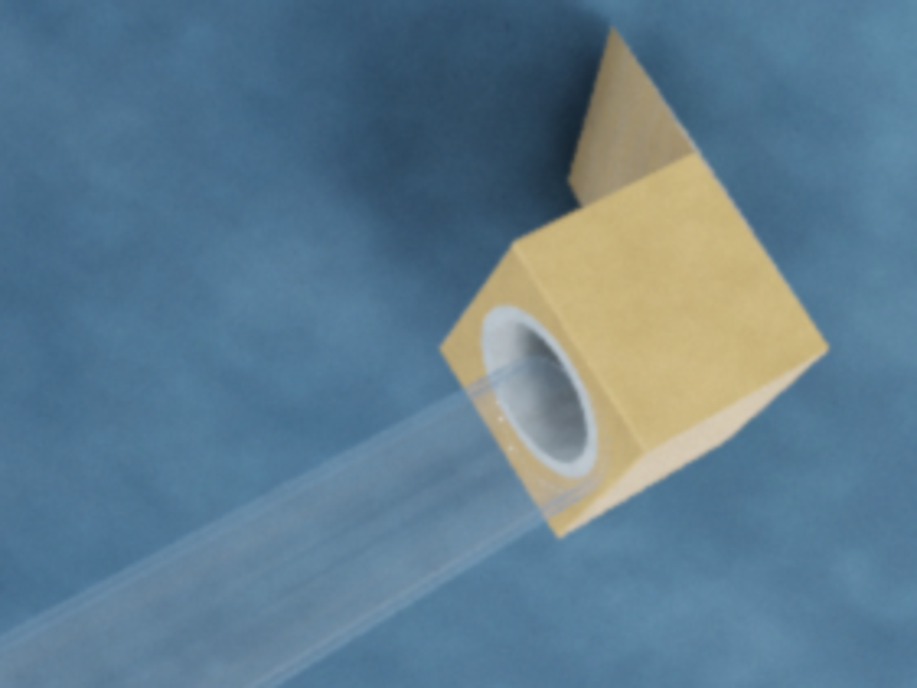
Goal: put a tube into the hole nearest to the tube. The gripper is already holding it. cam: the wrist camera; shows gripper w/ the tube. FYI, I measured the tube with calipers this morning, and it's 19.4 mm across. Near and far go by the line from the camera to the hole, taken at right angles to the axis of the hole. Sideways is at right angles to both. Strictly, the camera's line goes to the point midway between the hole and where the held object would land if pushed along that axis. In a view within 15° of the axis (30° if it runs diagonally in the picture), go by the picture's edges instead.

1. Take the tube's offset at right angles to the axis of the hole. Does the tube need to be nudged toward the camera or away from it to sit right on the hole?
Away from it

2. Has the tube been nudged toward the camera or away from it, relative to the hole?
Toward it

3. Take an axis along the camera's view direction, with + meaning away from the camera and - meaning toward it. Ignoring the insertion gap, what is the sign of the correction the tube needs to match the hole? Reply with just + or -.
+

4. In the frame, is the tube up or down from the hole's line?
It's down from the line in the frame.

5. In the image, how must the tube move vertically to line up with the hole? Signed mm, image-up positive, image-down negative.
+5 mm

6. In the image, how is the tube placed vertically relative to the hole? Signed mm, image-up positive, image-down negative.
-5 mm

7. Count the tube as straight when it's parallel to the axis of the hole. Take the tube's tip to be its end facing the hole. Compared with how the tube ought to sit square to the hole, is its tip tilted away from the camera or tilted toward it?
Away from the camera

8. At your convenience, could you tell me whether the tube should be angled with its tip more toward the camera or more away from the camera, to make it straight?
Toward
